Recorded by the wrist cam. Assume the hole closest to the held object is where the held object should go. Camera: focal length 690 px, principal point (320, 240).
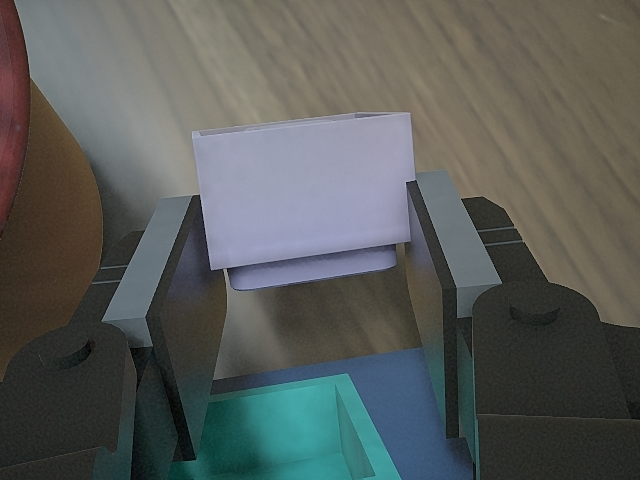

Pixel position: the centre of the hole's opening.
(251, 439)
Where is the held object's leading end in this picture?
(305, 262)
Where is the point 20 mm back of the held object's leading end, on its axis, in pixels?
(291, 146)
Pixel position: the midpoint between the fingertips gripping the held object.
(310, 255)
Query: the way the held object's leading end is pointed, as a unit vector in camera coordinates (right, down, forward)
[0.11, 0.97, 0.20]
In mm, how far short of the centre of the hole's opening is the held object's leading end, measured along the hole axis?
24.0 mm
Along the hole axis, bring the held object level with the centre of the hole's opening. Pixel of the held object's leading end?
(319, 392)
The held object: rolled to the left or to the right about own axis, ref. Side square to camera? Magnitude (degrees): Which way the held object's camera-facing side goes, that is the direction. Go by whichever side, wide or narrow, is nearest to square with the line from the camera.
Right, 8°
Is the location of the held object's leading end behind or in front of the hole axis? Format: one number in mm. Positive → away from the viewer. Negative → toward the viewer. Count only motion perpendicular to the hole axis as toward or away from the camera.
+13.9
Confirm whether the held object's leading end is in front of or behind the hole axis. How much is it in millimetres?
Behind, 13.9 mm
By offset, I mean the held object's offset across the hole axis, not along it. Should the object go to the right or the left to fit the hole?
It should go to the left.
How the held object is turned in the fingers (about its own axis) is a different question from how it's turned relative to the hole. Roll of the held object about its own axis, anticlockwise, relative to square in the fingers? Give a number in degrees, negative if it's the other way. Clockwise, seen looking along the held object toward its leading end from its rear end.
+12
